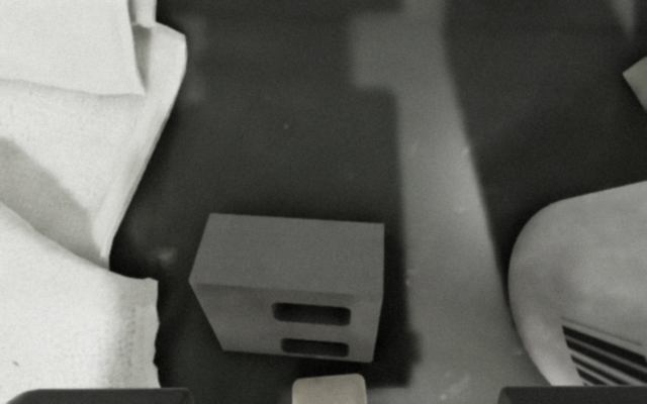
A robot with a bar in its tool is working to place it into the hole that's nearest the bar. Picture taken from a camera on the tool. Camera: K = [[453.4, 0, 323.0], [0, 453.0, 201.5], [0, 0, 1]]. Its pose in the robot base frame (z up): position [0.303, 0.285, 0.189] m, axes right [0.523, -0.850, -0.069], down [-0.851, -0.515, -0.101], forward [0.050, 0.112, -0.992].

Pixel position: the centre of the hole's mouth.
x=314, y=348

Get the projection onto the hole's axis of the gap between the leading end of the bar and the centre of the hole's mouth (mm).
13 mm

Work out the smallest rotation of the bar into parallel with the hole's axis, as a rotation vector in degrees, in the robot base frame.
[0, -9, -7]

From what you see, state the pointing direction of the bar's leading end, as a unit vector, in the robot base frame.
[0.59, 0.47, -0.66]

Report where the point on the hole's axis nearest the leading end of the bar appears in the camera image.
x=310, y=382

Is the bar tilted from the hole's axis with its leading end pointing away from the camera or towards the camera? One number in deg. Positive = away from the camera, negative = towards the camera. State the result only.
+9

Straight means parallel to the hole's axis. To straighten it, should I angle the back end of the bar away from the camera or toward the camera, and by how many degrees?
Away from the camera, 9 degrees

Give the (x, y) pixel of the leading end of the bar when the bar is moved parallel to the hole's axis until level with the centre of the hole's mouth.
x=332, y=346

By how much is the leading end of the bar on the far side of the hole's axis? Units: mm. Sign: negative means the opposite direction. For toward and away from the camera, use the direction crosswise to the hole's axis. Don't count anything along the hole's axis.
-3

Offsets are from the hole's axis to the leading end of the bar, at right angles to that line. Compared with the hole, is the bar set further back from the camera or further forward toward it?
Further forward

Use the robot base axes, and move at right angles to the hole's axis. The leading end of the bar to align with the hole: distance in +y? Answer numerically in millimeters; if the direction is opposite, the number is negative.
+5

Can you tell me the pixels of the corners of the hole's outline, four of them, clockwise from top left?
x=278, y=337, x=349, y=343, x=348, y=357, x=282, y=352

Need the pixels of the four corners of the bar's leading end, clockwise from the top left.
x=292, y=376, x=361, y=370, x=363, y=386, x=298, y=392

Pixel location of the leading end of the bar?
x=329, y=381

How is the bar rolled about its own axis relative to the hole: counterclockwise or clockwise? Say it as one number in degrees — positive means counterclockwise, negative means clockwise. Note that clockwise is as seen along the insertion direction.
+5

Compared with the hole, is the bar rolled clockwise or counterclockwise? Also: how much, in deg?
counterclockwise, 5°

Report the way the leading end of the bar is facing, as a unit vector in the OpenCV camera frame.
[-0.05, -0.67, 0.74]

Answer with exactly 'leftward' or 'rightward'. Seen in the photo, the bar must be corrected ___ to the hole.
leftward

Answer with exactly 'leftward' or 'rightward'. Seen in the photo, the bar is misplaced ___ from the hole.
rightward
